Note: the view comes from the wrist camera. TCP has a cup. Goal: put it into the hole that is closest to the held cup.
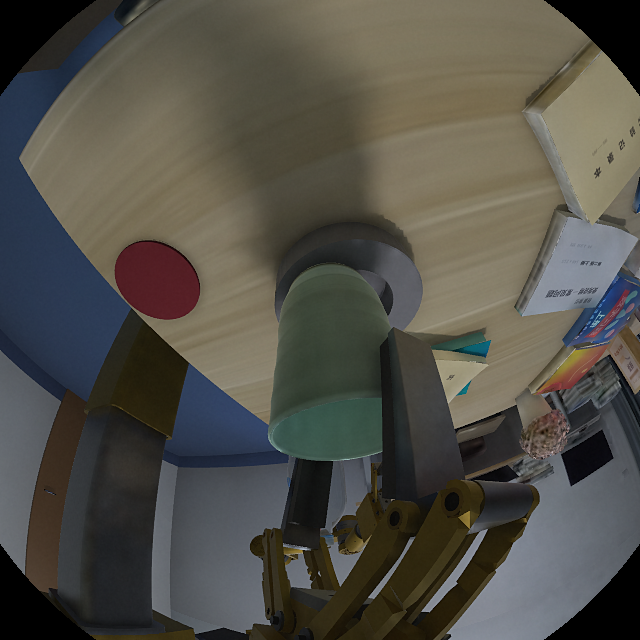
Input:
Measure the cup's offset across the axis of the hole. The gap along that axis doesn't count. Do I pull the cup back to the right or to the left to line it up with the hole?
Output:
right

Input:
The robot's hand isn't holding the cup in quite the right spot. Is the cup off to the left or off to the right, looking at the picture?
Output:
It's off to the left.

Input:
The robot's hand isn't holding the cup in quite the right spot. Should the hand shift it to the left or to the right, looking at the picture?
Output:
It should shift it to the right.

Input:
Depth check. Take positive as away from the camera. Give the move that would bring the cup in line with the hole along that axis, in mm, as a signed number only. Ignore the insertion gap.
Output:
+21
